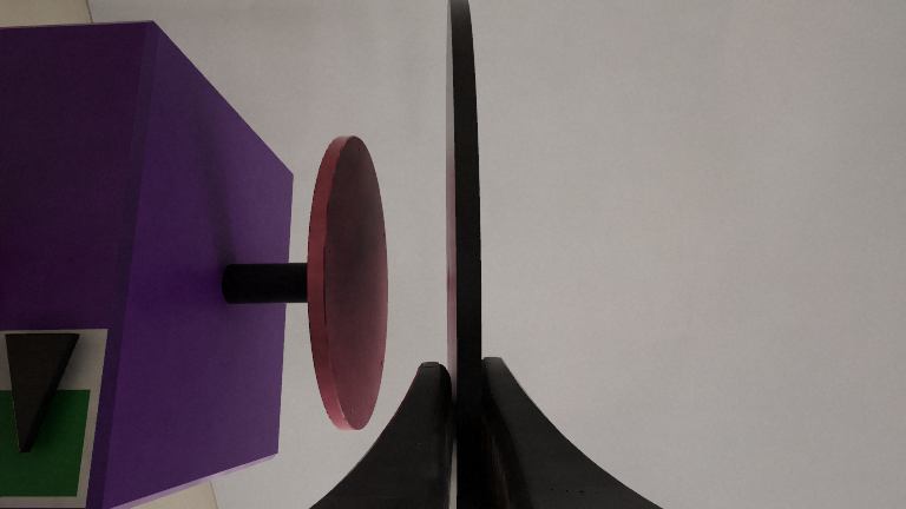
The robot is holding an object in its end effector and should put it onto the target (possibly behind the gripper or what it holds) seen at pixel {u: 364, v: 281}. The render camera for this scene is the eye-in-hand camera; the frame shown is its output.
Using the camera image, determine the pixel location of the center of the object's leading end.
[449, 277]

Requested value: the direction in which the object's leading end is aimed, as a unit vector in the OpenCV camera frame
[-1.00, 0.01, -0.02]

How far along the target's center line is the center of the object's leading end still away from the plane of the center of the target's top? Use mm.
25 mm

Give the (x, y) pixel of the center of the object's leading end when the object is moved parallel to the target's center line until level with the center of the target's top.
[364, 279]

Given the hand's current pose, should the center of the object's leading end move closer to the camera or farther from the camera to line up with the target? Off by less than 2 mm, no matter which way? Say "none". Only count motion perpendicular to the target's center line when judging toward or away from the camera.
none

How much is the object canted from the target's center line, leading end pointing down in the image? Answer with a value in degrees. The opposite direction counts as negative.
-1

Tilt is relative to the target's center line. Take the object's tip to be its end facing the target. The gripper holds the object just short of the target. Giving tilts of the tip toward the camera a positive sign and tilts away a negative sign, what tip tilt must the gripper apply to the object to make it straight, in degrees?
-4°

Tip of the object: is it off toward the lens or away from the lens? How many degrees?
Toward the lens, 4°
